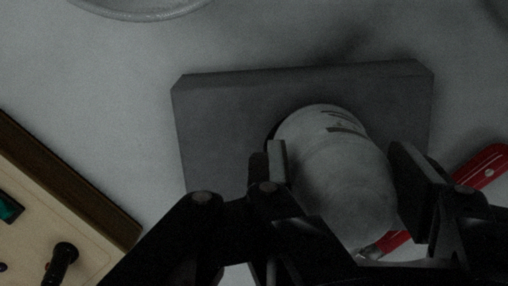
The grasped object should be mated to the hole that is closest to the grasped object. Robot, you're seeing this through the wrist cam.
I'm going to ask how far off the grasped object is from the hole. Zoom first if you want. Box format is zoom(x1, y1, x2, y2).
zoom(200, 16, 470, 286)
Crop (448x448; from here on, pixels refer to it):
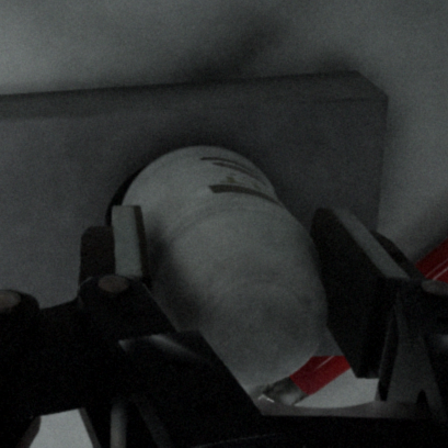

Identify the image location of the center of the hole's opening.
(186, 233)

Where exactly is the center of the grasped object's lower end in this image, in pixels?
(198, 225)

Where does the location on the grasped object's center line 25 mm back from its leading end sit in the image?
(214, 252)

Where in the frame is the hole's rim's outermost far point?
(198, 304)

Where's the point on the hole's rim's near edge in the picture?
(174, 155)

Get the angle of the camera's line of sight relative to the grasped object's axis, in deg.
18

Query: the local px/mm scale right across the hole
3.5

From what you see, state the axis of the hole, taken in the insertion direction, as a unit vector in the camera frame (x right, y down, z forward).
[0.06, -0.40, 0.91]

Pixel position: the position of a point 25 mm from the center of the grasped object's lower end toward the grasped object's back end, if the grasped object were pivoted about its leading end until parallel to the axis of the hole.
(206, 266)

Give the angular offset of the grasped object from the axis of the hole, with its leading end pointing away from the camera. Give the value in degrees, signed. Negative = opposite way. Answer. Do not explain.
8

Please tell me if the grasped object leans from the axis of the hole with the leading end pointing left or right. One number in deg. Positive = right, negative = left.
-6

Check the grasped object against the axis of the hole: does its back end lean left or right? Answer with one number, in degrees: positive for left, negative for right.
-6

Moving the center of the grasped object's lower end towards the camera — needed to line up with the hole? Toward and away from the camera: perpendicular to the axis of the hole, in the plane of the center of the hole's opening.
No

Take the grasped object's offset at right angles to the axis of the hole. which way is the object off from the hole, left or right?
right

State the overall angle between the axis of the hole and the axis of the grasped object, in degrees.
10
